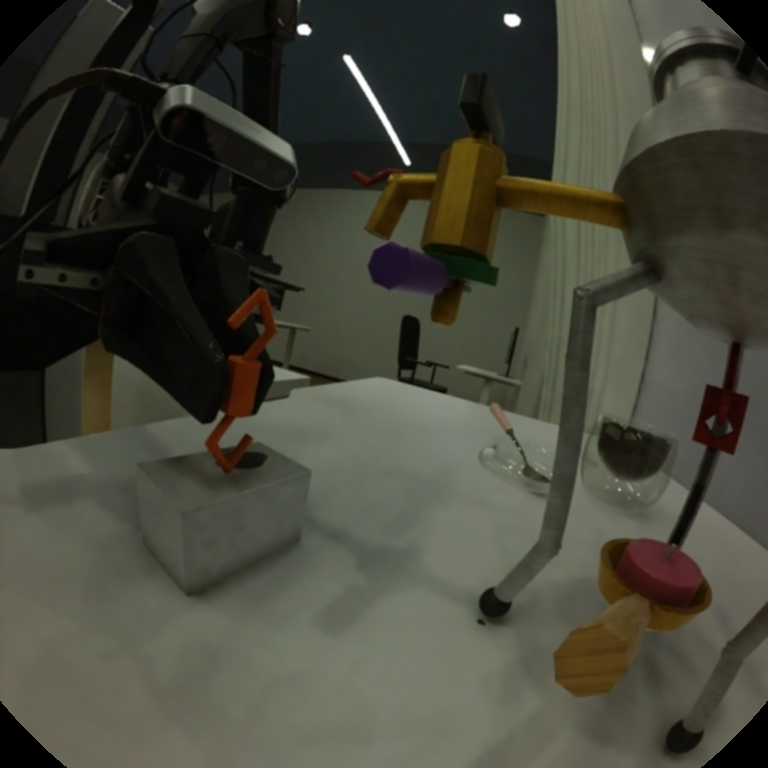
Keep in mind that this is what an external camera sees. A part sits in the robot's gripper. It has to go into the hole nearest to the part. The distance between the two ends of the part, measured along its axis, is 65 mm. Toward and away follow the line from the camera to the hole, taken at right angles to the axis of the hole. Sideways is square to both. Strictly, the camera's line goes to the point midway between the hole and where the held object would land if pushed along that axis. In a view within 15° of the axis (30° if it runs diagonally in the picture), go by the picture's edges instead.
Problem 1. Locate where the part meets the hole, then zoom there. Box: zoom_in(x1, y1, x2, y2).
zoom_in(0, 200, 380, 580)
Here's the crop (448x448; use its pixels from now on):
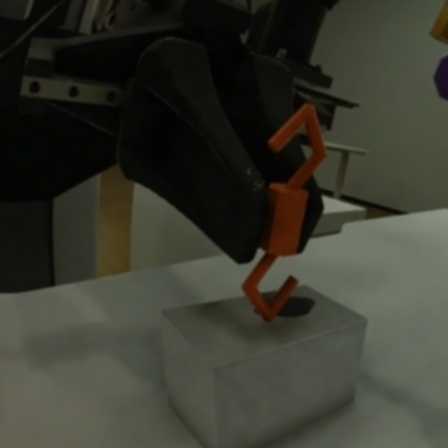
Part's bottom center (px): (267, 320)
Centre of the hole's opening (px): (286, 306)
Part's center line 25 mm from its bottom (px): (278, 244)
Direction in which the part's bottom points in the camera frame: [-0.28, 0.95, 0.16]
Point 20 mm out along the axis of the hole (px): (292, 252)
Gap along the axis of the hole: 2.4 mm
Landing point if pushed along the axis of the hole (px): (266, 327)
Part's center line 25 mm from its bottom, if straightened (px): (275, 242)

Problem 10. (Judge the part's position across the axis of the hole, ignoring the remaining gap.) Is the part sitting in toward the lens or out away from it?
in

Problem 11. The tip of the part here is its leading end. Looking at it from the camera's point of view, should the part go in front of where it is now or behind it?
behind

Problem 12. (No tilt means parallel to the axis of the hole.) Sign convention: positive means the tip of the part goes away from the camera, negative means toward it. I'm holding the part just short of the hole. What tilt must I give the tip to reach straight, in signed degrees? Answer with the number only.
-3

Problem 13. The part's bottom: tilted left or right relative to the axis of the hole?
Left

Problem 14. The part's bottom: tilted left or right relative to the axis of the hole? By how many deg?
2° left
